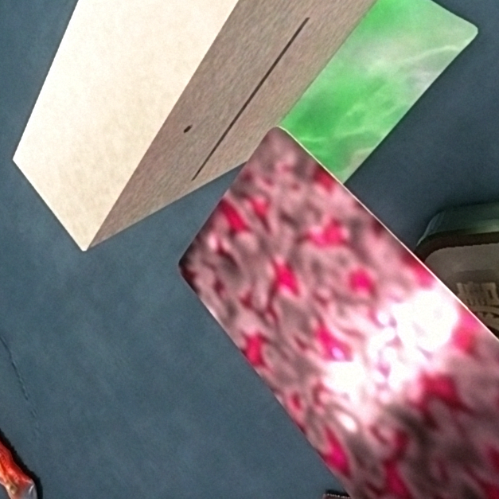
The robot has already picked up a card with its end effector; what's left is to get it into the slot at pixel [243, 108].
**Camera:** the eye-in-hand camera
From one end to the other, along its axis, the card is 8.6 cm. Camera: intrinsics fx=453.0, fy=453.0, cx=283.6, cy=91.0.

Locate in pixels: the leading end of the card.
[219, 201]

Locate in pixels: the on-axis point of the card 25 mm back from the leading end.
[287, 281]

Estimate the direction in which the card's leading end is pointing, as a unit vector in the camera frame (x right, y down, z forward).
[-0.68, -0.65, 0.34]

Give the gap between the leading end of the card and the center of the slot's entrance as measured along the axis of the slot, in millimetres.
15.9

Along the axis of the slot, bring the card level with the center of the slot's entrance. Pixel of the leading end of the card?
[179, 156]

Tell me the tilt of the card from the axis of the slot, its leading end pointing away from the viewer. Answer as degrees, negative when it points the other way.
5

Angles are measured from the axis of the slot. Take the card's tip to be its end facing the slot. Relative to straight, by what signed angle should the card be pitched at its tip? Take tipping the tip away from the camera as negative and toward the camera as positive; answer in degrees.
+5°

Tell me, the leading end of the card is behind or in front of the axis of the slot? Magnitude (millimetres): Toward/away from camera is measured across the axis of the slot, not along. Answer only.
7.3 mm in front

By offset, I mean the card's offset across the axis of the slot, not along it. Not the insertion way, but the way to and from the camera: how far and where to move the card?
7.3 mm farther from the camera
